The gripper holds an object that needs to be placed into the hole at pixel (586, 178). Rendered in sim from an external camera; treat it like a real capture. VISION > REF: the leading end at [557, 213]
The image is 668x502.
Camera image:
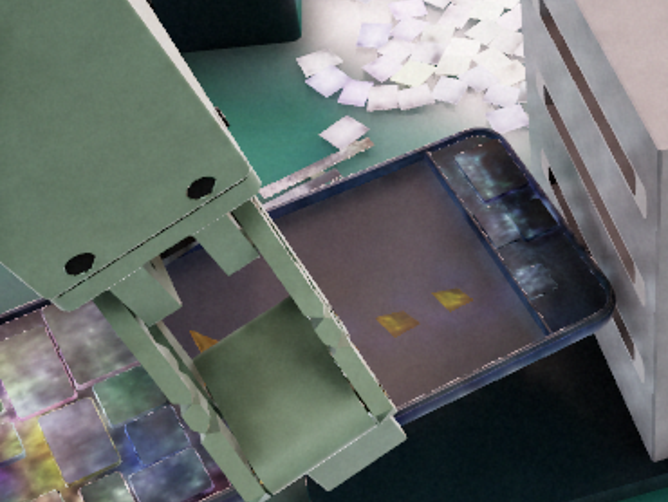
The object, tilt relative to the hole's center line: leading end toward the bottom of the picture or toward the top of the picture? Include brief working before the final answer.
Leading end at [557, 213]
50 mm back along its center line: [402, 281]
If it were straight, that would be at [388, 258]
The difference has a component of 24.7 px toward the bottom of the picture
At about 3.61 px/mm, that's 24.7 / 3.61 = 6.8 mm
Its back end leans asin(6.8 / 50) = 8° that way, so its leading end points toward the top of the picture
Final answer: up

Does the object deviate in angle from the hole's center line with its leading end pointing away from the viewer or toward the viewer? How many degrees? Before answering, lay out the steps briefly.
If it were straight, the object would be seen about 79° from end-on
It's seen about 68° from end-on
Its back end leans 79 - 68 = 11° toward the viewer, so its leading end points away from the viewer
Final answer: 11 degrees away

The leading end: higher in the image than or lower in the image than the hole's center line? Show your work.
Leading end at [557, 213], hole at [586, 178]
Gap along the axis ≈ 7.9 mm
Pushed straight in, it lands at [583, 206]
Its miss has a component of 26.3 px toward the bottom of the picture
Scale that way ≈ 3.53 px/mm
Offset = 26.3 / 3.53 = 7.5 mm
Final answer: lower

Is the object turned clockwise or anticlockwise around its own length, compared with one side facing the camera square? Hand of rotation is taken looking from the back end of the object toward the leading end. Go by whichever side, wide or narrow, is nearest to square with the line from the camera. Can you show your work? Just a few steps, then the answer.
Across its leading end, its midline runs from [499, 133] to [619, 299]
Square to the camera, that would run from [511, 107] to [603, 319]
So it's rolled about 30° anticlockwise
Final answer: anticlockwise

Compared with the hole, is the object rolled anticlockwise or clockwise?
clockwise

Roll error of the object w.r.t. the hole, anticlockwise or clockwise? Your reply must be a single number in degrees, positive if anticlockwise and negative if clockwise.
-10

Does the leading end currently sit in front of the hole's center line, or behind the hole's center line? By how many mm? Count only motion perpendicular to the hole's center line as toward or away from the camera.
Unclear from this view: probably between 9.0 mm behind and 19.0 mm behind. A closer look or another angle would help.
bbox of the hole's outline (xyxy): [543, 81, 635, 287]
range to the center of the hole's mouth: 39.8 cm
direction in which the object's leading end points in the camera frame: [0.84, -0.37, 0.39]
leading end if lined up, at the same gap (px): [559, 185]
